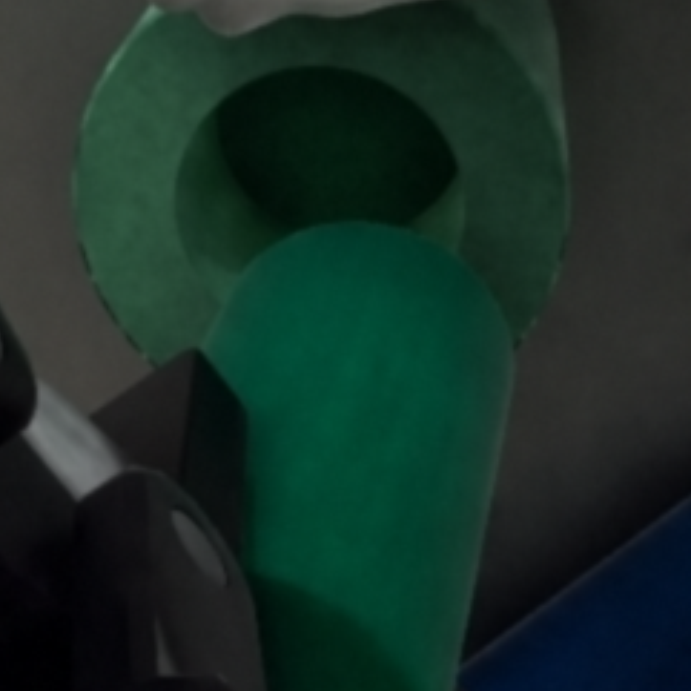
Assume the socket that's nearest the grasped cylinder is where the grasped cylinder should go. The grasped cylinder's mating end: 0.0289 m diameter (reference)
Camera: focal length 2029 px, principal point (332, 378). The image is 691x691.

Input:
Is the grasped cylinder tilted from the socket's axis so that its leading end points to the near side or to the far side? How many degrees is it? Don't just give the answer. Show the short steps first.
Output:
If it were straight, the grasped cylinder would be seen about 23° from end-on
It's seen about 28° from end-on
Its tail end leans 28 - 23 = 5° to the far side, so its leading end points to the near side
Answer: near side, 5 deg
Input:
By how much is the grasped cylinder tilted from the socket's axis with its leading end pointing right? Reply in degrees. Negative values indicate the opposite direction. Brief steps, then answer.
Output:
Leading end at (364, 358)
50 mm back along its center line: (263, 656)
If it were straight, that would be at (319, 623)
The difference has a component of 46.7 px left
At about 13.6 px/mm, that's 46.7 / 13.6 = 3.4 mm
Its tail end leans asin(3.4 / 50) = 4° that way, so its leading end points right
Answer: 4
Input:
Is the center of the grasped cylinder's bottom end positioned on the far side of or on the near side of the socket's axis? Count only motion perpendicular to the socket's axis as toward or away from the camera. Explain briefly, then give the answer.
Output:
Leading end at (364, 358), socket at (318, 208)
Gap along the axis ≈ 19.1 mm
Pushed straight in, it lands at (376, 287)
Its miss has a component of 65.5 px to the far side
Scale that way ≈ 9.09 px/mm
Offset = 65.5 / 9.09 = 7.2 mm
Answer: far side
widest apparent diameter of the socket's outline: 291 px
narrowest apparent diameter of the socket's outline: 274 px
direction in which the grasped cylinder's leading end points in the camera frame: [0.16, -0.45, 0.88]
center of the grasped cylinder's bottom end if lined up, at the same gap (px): (301, 272)
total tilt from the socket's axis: 6 deg
